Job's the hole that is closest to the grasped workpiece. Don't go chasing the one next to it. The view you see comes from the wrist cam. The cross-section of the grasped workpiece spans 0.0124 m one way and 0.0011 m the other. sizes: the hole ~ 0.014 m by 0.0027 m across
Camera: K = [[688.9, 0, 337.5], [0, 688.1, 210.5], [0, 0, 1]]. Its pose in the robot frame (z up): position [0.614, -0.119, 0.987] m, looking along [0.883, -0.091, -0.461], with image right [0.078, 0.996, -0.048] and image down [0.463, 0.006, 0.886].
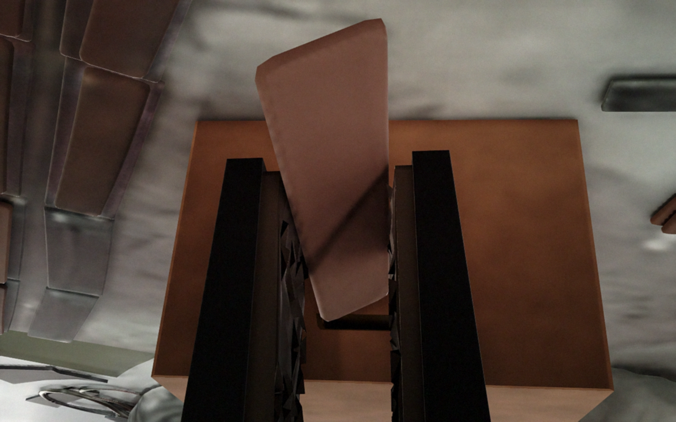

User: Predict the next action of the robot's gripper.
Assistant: Twist the grasped workpiece 27° clockwise, as seen from its tail end. Then push it straight in.

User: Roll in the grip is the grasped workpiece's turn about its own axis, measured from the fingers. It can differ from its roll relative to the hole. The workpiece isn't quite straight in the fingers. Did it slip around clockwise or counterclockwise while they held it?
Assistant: It slipped around counterclockwise, 25 degrees.

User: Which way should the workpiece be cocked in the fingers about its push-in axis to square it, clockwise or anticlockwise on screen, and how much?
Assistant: clockwise, 25°

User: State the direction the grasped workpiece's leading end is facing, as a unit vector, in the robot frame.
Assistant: [1.00, -0.01, 0.00]

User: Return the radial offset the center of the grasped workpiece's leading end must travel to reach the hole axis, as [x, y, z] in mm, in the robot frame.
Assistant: [0.0, 0.0, -0.5]

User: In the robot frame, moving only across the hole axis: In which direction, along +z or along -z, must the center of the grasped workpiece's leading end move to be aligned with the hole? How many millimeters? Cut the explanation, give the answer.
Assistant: 0 mm
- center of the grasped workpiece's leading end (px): [357, 308]
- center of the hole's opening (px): [359, 322]
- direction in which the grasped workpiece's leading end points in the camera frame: [0.07, 0.46, 0.88]
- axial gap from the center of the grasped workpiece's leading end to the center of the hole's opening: 9 mm
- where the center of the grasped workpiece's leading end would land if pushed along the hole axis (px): [359, 325]
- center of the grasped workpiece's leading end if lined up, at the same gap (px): [357, 305]
